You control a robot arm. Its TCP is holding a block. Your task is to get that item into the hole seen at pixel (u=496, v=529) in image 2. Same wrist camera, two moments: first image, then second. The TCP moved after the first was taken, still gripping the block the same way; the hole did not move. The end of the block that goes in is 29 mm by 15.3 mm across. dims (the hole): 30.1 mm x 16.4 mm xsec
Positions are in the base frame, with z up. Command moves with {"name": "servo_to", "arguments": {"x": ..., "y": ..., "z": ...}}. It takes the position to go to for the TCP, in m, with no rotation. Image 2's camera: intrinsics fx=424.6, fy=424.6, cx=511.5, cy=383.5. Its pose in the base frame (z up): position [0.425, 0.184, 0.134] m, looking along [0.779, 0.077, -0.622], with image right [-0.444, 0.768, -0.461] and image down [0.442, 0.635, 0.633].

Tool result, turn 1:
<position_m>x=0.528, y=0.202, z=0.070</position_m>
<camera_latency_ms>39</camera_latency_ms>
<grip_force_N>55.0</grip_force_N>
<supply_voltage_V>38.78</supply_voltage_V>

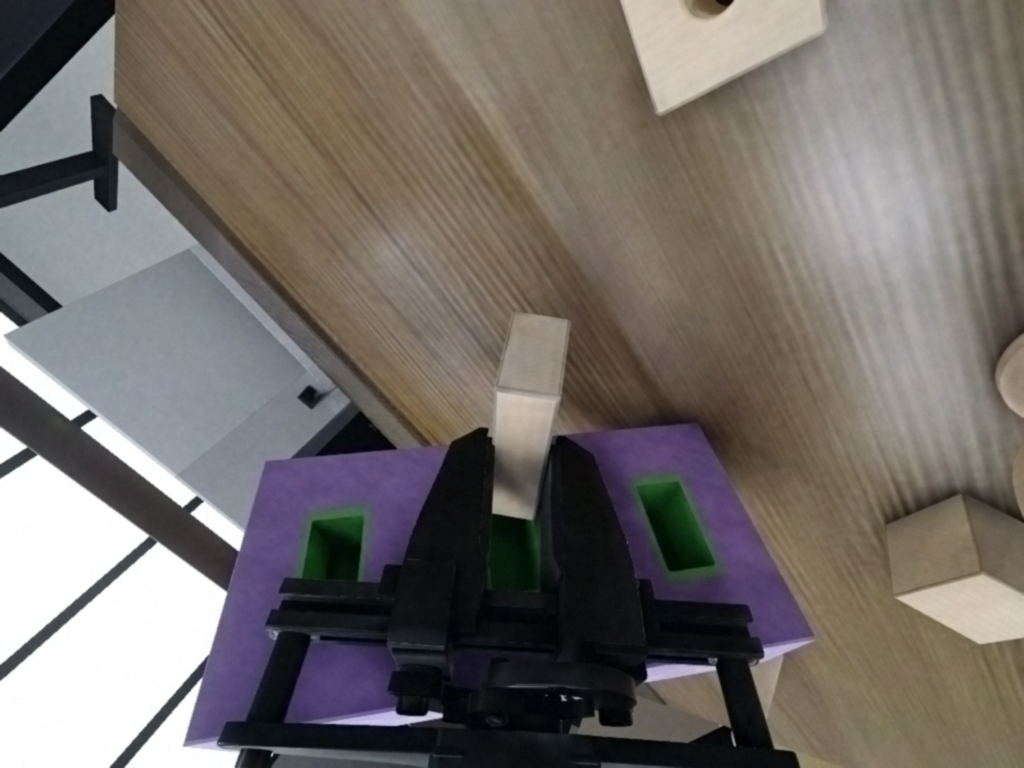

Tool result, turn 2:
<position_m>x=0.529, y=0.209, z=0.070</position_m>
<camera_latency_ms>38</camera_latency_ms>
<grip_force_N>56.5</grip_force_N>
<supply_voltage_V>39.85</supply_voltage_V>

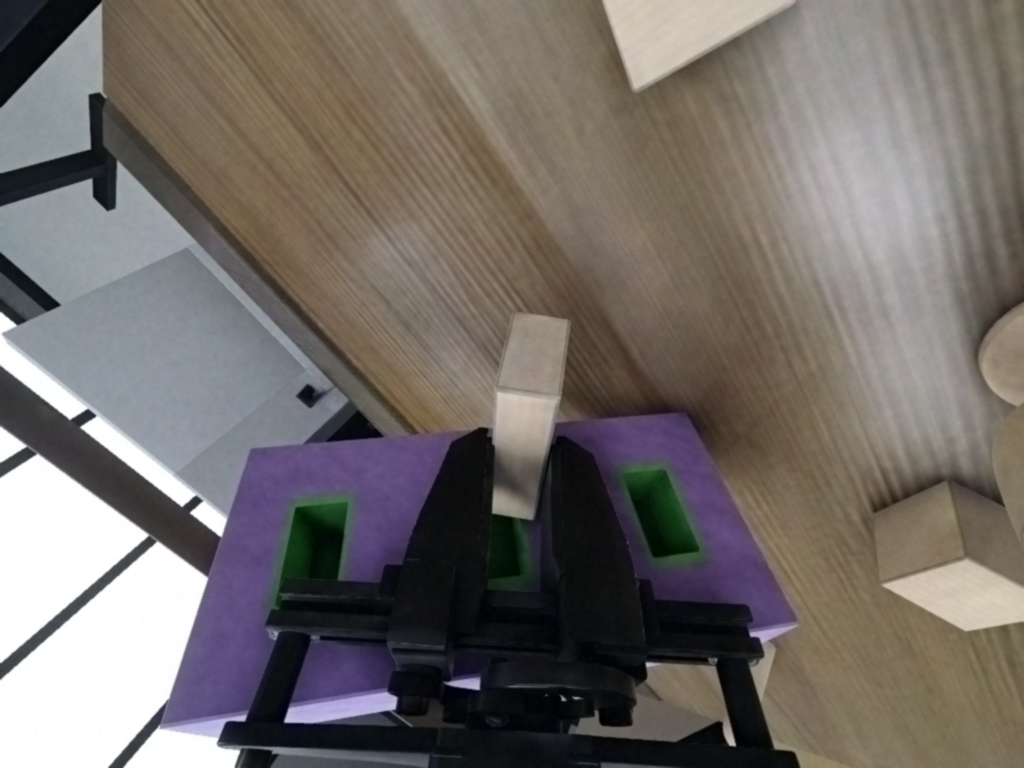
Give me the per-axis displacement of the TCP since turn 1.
x=0.001, y=0.007, z=0.000
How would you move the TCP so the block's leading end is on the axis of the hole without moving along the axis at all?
{"name": "servo_to", "arguments": {"x": 0.528, "y": 0.211, "z": 0.089}}
